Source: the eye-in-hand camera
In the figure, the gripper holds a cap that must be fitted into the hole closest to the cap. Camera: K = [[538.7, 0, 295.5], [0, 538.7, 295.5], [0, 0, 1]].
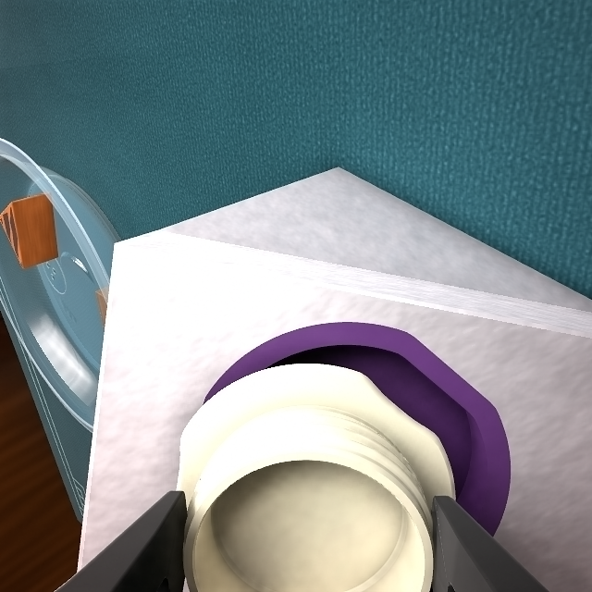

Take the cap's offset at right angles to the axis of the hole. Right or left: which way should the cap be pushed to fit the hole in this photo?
It should be pushed to the right.
